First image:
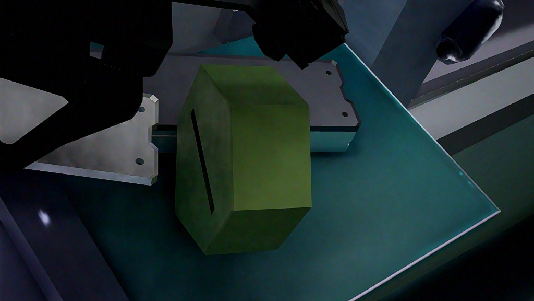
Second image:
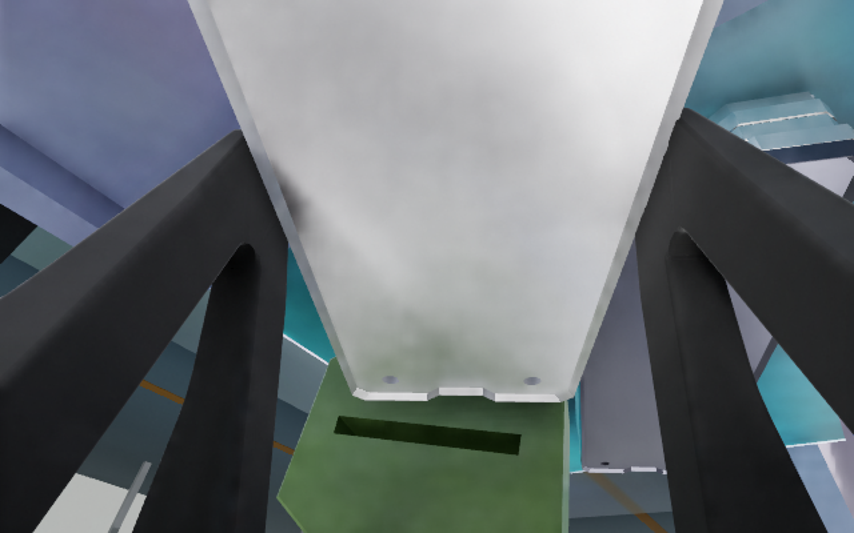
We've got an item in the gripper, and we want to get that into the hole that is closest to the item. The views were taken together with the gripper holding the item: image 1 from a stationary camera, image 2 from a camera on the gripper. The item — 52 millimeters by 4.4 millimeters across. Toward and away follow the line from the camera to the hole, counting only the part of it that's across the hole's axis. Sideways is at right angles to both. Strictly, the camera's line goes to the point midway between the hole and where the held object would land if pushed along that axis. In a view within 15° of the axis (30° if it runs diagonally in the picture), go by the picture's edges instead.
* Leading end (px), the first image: (157, 138)
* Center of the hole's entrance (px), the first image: (202, 159)
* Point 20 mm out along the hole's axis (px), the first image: (158, 160)
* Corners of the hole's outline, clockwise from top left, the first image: (193, 106), (214, 209), (211, 215), (190, 113)
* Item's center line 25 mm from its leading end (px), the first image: (101, 130)
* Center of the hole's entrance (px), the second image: (421, 433)
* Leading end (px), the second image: (460, 392)
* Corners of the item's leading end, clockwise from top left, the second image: (361, 383), (565, 385), (568, 402), (359, 400)
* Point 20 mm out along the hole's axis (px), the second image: (399, 399)
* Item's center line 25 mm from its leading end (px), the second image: (459, 336)
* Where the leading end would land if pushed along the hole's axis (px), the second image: (474, 423)
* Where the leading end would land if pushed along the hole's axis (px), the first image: (194, 138)
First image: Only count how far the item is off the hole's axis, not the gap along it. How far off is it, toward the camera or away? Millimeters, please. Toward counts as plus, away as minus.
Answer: -11 mm
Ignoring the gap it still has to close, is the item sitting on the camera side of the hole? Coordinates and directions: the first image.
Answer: No
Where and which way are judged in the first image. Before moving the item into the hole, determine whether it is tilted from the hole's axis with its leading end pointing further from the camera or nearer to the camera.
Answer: Nearer
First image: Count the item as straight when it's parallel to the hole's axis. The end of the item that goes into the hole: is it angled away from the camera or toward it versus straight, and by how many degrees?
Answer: Toward the camera, 6°
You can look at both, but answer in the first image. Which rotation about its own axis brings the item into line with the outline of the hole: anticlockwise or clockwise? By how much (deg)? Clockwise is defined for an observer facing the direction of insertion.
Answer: 10° clockwise
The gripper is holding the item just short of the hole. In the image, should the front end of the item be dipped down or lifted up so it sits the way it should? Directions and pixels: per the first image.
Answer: up
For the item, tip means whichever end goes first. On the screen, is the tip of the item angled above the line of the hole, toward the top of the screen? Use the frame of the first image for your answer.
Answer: No
